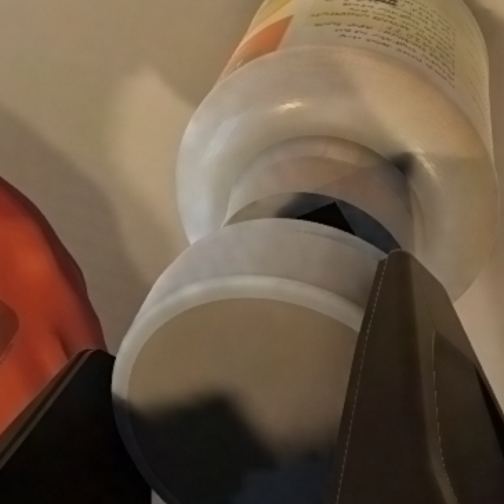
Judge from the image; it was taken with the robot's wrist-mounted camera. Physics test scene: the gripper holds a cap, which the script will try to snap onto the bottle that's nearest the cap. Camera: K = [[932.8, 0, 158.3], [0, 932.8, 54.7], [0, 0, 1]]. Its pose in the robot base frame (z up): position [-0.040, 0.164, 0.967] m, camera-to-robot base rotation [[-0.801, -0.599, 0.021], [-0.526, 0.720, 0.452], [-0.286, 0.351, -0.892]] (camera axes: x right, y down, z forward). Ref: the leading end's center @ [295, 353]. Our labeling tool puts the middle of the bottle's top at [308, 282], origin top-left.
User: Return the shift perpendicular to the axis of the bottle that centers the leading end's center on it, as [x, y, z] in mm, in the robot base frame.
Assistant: [-2.1, 5.8, 0.0]
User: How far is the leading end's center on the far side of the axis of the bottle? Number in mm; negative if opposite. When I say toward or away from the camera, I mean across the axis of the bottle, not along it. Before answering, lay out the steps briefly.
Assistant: Leading end at [295, 353], bottle at [308, 282]
Gap along the axis ≈ 24.1 mm
Pushed straight on, it lands at [320, 250]
Its miss has a component of 34.5 px toward the camera
Scale that way ≈ 5.59 px/mm
Offset = 34.5 / 5.59 = 6.2 mm
Answer: -6.2
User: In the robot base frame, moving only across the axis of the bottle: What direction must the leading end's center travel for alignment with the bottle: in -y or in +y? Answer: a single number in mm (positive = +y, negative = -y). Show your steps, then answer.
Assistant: Move right ≈ -0.6 mm, along [-0.90, -0.43, 0.00]
Move away from the camera ≈ 6.2 mm, along [-0.43, 0.90, 0.00]
y: -0.6 × -0.43 + 6.2 × 0.9 = 5.8 mm
Answer: 5.8
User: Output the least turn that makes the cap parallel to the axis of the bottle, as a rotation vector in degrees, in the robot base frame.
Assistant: [0, -2, 0]
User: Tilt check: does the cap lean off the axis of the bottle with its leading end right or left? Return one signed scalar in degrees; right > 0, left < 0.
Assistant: 1
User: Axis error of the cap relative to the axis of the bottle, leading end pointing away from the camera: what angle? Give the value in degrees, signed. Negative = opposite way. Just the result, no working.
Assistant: 1
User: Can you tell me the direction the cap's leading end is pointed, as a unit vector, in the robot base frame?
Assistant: [-0.03, 0.01, -1.00]
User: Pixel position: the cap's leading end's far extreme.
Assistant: [267, 465]
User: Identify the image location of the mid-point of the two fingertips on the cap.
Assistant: [241, 320]
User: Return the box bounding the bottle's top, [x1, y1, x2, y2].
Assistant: [210, 191, 414, 367]
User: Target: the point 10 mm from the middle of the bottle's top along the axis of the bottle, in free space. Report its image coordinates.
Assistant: [298, 322]
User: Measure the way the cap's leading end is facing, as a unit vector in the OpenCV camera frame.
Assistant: [0.30, -0.33, 0.89]
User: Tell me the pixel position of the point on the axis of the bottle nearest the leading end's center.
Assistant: [282, 389]
